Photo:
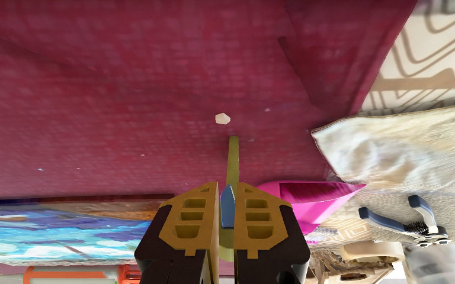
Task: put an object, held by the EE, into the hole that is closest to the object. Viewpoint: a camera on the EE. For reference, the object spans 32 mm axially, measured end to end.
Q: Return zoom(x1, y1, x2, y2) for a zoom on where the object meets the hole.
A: zoom(170, 180, 270, 280)
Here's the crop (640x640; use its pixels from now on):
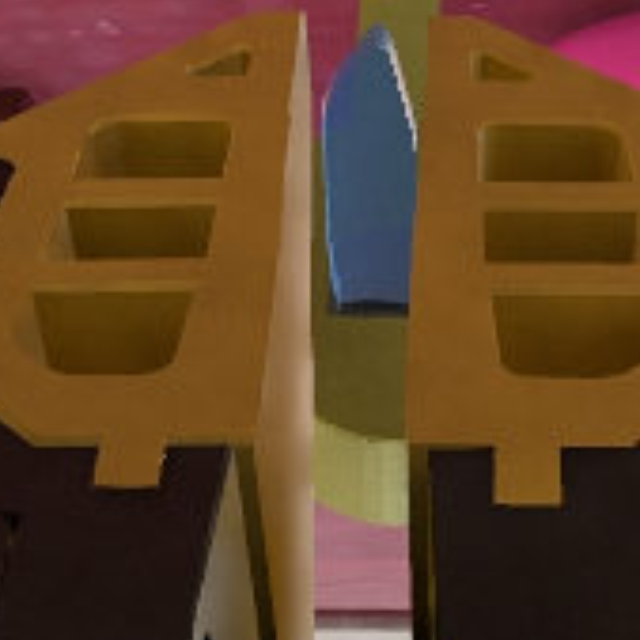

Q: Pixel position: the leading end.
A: (376, 292)

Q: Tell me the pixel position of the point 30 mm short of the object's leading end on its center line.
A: (368, 51)

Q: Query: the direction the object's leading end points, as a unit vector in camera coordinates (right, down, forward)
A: [0.03, 0.83, 0.55]

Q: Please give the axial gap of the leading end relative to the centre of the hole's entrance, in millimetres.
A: 17 mm

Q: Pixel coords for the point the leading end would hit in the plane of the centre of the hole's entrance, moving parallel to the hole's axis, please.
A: (376, 341)

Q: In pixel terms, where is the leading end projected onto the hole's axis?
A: (400, 218)

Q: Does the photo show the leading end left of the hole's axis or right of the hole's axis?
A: left

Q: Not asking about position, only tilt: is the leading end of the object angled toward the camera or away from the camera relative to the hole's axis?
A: toward

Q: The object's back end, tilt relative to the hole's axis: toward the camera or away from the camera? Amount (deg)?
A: away, 25.3°

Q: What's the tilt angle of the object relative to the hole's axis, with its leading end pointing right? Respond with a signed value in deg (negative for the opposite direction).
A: 2.2

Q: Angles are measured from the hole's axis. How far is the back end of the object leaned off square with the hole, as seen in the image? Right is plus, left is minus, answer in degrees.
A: -2.2°

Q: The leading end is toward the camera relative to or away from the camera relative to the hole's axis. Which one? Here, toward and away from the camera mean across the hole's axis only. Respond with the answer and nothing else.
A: toward

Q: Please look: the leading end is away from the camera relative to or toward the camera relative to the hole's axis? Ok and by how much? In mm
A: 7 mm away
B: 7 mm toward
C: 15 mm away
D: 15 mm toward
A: B

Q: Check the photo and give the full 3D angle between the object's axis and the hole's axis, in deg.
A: 25.3°
